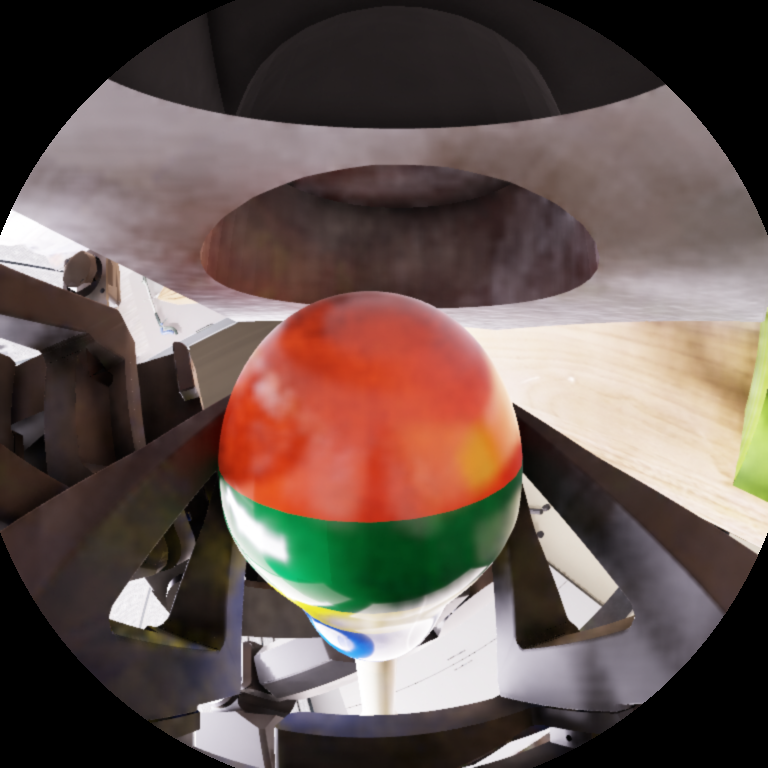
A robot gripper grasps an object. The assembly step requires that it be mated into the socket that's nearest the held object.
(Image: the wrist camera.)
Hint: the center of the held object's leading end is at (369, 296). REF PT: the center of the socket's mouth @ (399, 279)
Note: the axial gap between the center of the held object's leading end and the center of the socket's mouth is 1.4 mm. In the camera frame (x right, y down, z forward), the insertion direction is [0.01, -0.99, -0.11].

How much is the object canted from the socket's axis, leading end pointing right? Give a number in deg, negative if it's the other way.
-1

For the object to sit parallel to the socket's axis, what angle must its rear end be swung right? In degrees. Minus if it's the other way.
-1

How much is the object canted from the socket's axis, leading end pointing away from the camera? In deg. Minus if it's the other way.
2

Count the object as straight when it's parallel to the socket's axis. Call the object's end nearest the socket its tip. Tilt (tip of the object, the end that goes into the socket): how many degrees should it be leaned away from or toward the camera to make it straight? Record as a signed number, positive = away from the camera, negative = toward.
-2°

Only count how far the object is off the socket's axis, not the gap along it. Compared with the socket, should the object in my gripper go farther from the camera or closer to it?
It should go closer to the camera.

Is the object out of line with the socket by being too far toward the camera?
No
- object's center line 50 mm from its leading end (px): (371, 529)
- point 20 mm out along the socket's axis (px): (398, 395)
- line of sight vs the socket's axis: 75 deg
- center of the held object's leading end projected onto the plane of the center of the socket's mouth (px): (369, 289)
